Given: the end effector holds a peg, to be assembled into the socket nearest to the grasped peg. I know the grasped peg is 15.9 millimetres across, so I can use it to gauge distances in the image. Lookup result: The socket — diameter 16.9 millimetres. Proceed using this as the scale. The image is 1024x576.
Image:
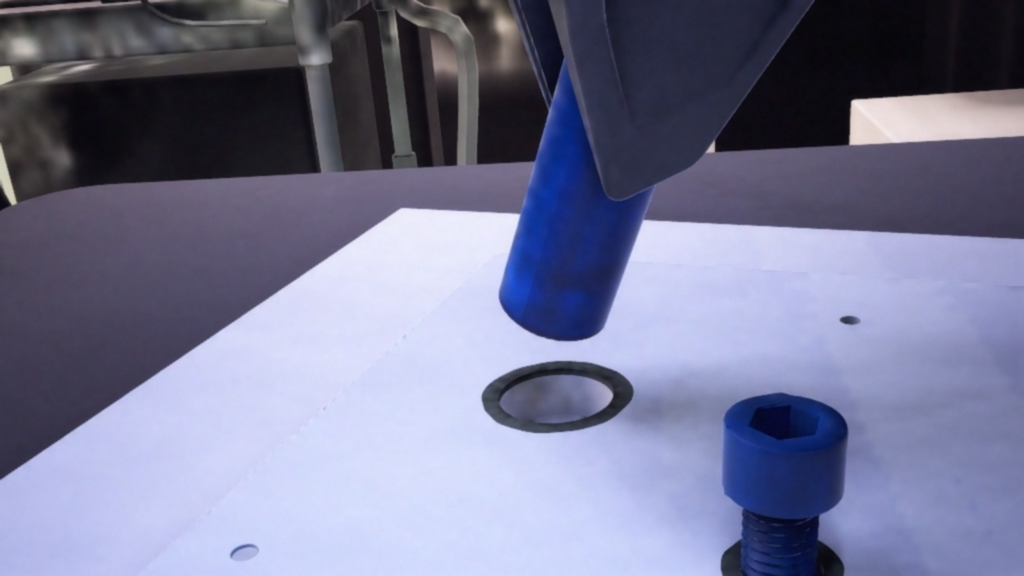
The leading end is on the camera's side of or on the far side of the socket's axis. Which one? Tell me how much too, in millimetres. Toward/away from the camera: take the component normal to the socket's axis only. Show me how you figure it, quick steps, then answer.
Leading end at [552, 306], socket at [555, 394]
Gap along the axis ≈ 14.1 mm
Pushed straight in, it lands at [558, 394]
Its miss has a component of 0.1 px towards the camera
Scale that way ≈ 3.18 px/mm
Offset = 0.1 / 3.18 = 0.0 mm
Answer: 0.0 mm
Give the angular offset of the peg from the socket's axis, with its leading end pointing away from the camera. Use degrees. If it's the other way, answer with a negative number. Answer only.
15
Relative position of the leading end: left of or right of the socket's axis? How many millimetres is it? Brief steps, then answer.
Leading end at [552, 306], socket at [555, 394]
Gap along the axis ≈ 14.1 mm
Pushed straight in, it lands at [558, 394]
Its miss has a component of 2.8 px right
Scale that way ≈ 6.77 px/mm
Offset = 2.8 / 6.77 = 0.4 mm
Answer: right, 0.4 mm
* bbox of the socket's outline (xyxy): [499, 368, 614, 422]
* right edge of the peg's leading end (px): [605, 316]
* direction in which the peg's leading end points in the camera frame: [-0.23, 0.78, 0.58]
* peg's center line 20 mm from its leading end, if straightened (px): [542, 171]
